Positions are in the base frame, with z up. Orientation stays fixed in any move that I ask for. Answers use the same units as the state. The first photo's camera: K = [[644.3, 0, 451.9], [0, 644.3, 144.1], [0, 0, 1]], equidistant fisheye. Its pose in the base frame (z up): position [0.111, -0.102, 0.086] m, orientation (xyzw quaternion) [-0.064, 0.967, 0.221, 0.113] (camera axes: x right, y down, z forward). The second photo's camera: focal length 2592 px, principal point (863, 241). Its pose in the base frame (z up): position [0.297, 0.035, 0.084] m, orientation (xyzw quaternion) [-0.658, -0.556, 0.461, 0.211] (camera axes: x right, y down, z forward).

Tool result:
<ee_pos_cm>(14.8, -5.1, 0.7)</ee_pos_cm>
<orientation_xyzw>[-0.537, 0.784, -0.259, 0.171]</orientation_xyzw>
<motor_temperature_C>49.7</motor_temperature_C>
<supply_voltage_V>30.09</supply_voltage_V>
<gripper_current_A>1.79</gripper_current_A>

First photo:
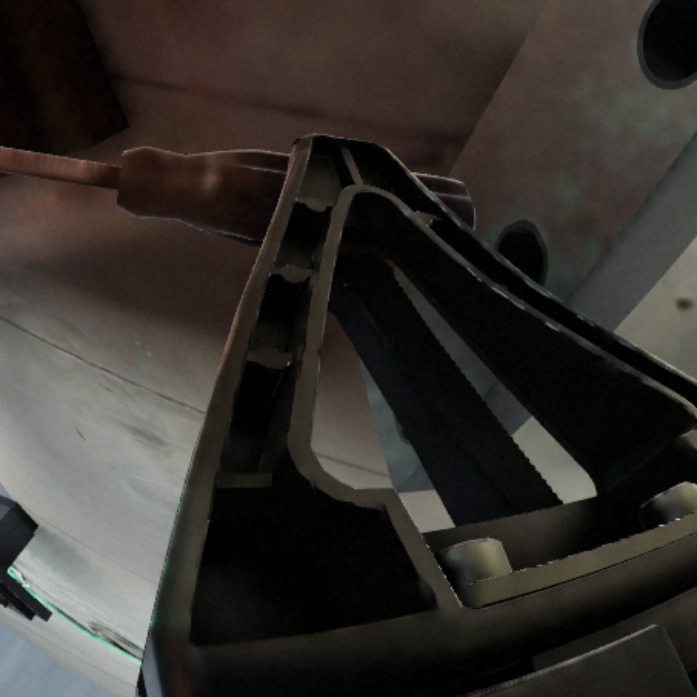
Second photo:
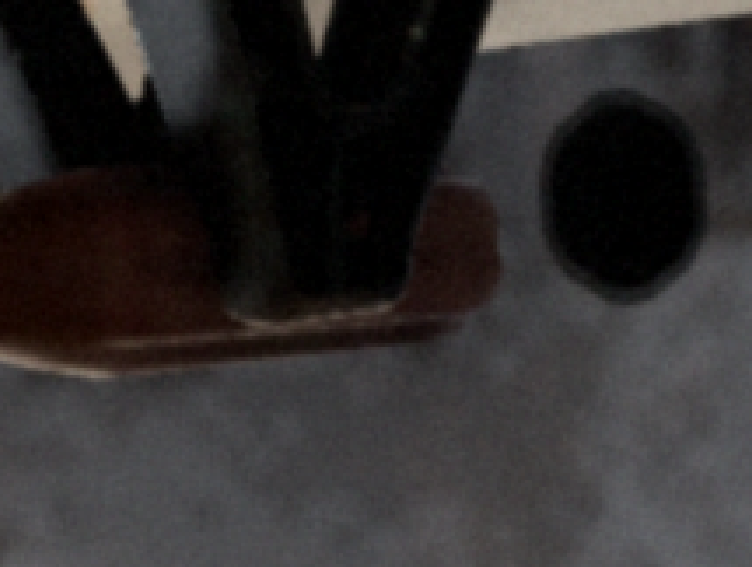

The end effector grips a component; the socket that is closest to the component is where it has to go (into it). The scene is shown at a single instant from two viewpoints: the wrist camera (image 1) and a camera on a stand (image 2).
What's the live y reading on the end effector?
-5.1 cm
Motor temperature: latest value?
49.7 C
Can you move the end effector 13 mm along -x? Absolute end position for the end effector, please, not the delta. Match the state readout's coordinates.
(13.5, -5.1, 0.7)
